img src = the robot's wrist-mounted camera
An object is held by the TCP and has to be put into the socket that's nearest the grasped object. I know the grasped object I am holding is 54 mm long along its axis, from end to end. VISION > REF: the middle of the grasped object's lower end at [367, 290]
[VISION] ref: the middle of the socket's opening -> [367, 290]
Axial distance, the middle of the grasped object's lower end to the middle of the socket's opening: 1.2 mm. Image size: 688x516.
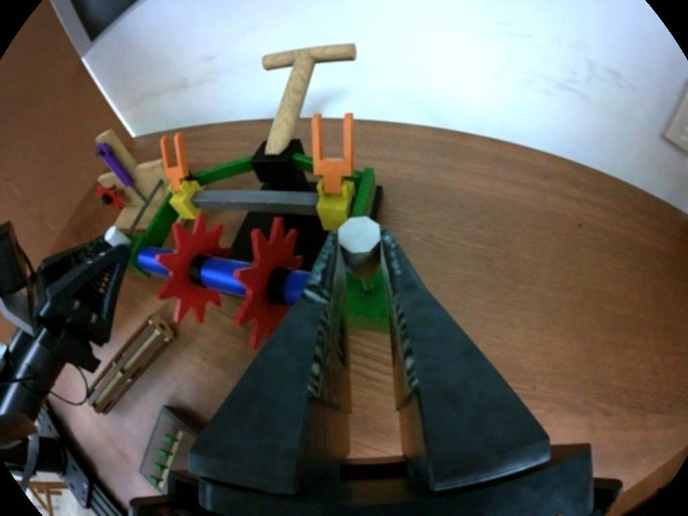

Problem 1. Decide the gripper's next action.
Swing the object's tail end 4° away from the camera, pivoting on its leading end. Then slide it straight in.
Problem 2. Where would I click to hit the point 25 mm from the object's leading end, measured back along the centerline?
[364, 269]
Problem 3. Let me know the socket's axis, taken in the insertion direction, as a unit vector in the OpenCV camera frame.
[0.15, 0.50, 0.85]
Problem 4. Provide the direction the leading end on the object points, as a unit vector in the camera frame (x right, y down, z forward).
[0.13, 0.45, 0.88]
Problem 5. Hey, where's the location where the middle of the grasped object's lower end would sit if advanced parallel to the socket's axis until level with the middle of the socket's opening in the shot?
[368, 291]
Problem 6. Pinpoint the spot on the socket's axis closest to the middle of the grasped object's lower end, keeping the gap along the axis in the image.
[367, 289]
